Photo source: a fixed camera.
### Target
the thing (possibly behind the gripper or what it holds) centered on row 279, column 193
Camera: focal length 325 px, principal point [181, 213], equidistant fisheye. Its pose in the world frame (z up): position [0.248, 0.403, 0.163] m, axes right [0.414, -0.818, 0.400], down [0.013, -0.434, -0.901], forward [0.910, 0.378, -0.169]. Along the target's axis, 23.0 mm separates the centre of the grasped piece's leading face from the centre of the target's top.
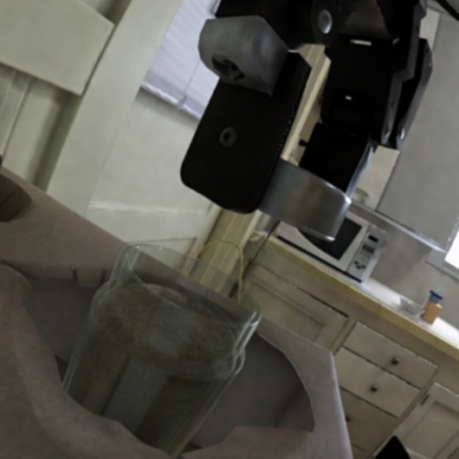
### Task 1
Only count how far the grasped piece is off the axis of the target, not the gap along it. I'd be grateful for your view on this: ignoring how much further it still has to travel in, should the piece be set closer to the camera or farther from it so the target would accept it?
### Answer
closer
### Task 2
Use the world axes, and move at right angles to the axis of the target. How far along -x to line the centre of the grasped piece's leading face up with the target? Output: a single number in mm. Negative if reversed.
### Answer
20
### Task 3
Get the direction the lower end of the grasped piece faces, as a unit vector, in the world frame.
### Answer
[0.02, 0.01, -1.00]
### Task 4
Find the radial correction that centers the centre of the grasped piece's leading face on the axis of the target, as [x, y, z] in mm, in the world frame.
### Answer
[-19.8, 4.5, 0.0]
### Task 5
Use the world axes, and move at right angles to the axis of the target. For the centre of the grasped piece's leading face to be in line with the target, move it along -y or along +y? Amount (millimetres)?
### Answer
+y, 5 mm
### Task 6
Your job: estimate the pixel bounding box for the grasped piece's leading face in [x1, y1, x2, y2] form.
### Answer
[195, 174, 332, 242]
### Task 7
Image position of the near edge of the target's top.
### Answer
[173, 307]
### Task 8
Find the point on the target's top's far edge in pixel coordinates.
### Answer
[206, 262]
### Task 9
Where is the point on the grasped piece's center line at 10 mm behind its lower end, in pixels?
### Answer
[279, 175]
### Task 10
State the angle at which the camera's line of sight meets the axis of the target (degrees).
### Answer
70°
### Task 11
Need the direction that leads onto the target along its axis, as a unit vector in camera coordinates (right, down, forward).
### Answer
[-0.40, 0.90, 0.17]
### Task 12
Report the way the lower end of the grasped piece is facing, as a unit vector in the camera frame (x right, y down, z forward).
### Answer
[-0.40, 0.90, 0.19]
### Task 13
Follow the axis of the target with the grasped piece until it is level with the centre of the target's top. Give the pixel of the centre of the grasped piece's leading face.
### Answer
[230, 275]
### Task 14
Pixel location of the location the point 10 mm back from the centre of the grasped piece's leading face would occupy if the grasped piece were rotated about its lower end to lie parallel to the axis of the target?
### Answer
[278, 175]
